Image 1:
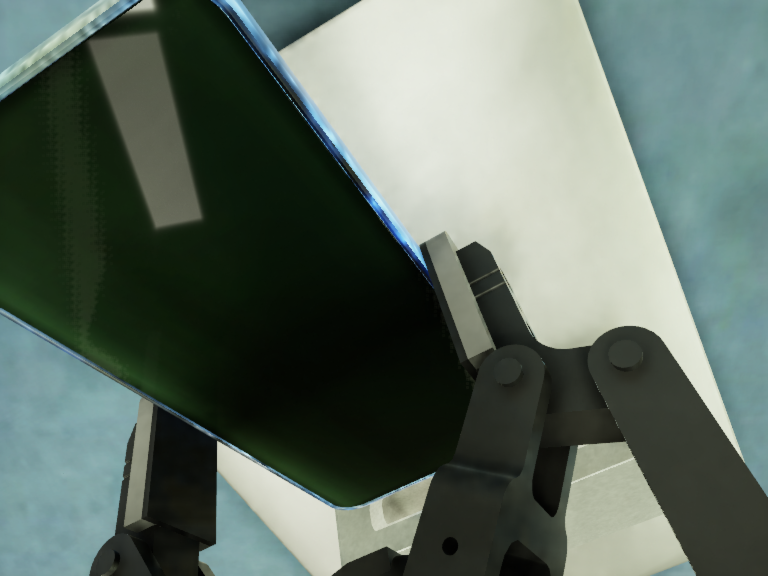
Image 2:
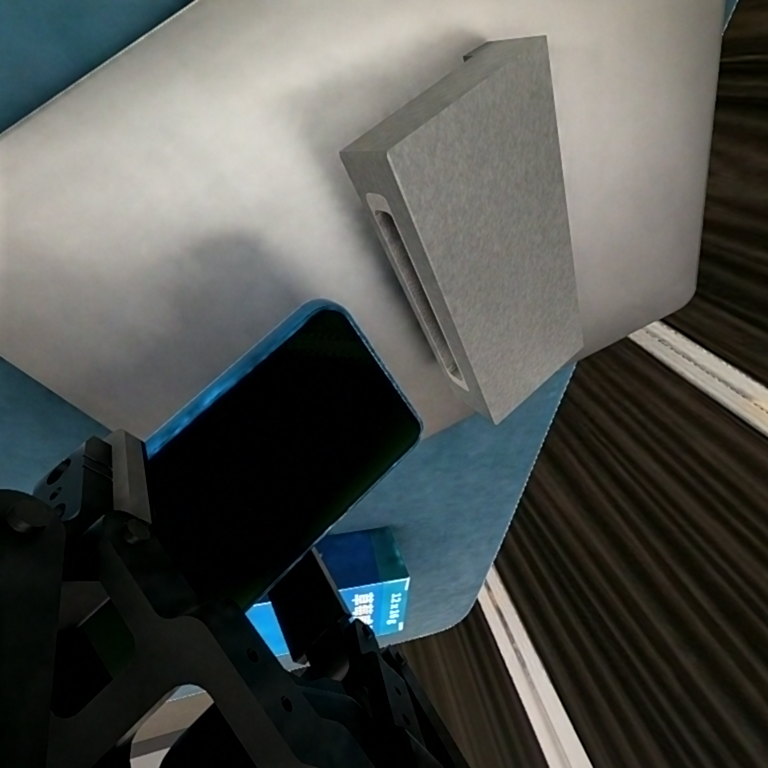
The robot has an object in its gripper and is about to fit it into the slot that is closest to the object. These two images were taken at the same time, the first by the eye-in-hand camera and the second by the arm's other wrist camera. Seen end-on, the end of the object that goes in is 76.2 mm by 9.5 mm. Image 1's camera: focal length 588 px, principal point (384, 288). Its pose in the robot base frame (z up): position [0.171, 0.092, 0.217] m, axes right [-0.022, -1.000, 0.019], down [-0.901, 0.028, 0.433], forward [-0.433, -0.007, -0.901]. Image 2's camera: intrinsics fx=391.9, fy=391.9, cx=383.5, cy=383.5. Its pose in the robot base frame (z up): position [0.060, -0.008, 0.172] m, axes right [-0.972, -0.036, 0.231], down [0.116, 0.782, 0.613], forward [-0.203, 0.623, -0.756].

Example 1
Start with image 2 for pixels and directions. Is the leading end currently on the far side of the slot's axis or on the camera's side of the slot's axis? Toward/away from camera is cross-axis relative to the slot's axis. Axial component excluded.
camera's side
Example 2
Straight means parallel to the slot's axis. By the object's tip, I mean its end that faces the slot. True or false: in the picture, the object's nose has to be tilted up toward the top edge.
False
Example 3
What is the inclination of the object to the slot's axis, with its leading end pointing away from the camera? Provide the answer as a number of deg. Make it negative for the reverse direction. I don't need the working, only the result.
0
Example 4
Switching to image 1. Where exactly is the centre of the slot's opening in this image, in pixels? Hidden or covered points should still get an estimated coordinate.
(474, 473)
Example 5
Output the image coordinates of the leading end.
(438, 462)
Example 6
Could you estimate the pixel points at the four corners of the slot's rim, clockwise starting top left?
(380, 497), (566, 419), (579, 445), (385, 525)
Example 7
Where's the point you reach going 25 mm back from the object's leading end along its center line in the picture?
(404, 433)
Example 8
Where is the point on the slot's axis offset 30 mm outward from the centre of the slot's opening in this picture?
(443, 437)
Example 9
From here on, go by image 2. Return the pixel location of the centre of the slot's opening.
(425, 309)
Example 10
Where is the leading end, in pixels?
(386, 368)
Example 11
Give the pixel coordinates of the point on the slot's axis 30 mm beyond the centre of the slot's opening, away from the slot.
(362, 360)
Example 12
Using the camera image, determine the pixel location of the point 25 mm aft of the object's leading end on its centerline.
(334, 416)
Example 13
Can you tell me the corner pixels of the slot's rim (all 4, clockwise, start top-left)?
(371, 208), (390, 212), (465, 383), (448, 372)
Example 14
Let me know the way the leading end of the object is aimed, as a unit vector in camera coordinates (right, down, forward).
[0.72, -0.68, 0.14]
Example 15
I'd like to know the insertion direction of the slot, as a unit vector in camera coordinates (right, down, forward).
[0.76, -0.64, 0.14]
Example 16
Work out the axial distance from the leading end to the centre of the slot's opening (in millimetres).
25.4
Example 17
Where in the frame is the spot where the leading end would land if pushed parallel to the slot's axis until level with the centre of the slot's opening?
(438, 324)
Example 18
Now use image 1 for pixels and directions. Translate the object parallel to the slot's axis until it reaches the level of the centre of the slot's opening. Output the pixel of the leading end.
(464, 491)
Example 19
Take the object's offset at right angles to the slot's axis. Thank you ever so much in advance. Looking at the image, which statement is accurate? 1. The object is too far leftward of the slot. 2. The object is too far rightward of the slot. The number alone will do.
1
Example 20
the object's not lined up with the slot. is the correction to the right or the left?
to the right
